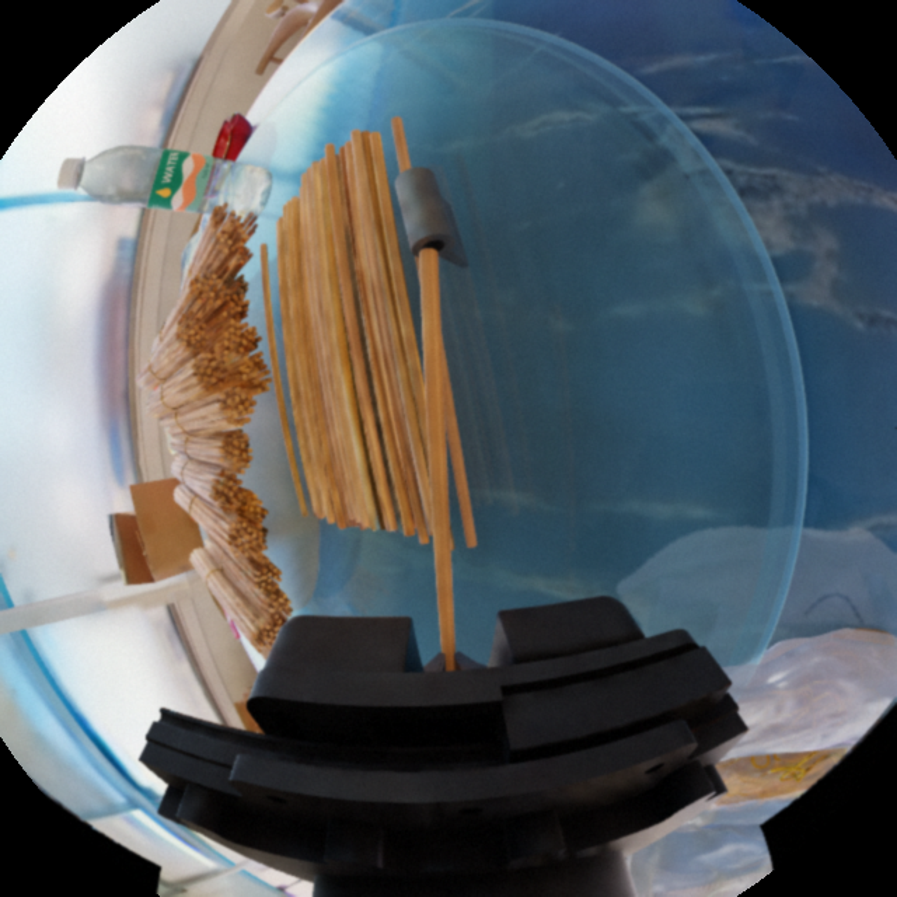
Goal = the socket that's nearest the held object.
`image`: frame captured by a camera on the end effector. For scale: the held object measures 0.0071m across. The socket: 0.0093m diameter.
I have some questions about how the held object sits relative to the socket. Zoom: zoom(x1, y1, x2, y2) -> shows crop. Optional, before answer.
zoom(350, 210, 500, 360)
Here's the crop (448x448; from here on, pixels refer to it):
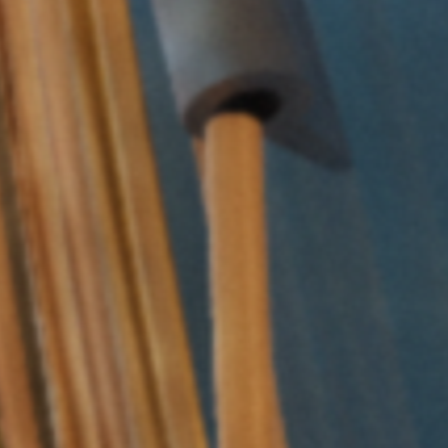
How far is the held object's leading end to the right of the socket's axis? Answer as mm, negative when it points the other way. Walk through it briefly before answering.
Leading end at (233, 124), socket at (248, 109)
Gap along the axis ≈ 3.4 mm
Pushed straight in, it lands at (227, 103)
Its miss has a component of 18.4 px left
Scale that way ≈ 7.55 px/mm
Offset = 18.4 / 7.55 = 2.4 mm
=> -2.4
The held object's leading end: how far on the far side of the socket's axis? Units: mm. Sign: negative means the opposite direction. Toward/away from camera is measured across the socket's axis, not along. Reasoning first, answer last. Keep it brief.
Leading end at (233, 124), socket at (248, 109)
Gap along the axis ≈ 3.4 mm
Pushed straight in, it lands at (227, 103)
Its miss has a component of 10.5 px to the near side
Scale that way ≈ 3.9 px/mm
Offset = 10.5 / 3.9 = 2.7 mm
=> -2.7
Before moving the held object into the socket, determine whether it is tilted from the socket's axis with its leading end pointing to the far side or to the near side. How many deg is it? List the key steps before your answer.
If it were straight, the held object would be seen about 58° from end-on
It's seen about 64° from end-on
Its rear end leans 64 - 58 = 6° to the far side, so its leading end points to the near side
=> Near side, 6°
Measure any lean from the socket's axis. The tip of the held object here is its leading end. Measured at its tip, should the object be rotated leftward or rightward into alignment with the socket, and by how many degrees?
Leftward, 11°
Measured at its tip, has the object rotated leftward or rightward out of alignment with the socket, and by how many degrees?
Rightward, 11°
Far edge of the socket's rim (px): (252, 126)
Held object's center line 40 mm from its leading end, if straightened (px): (303, 398)
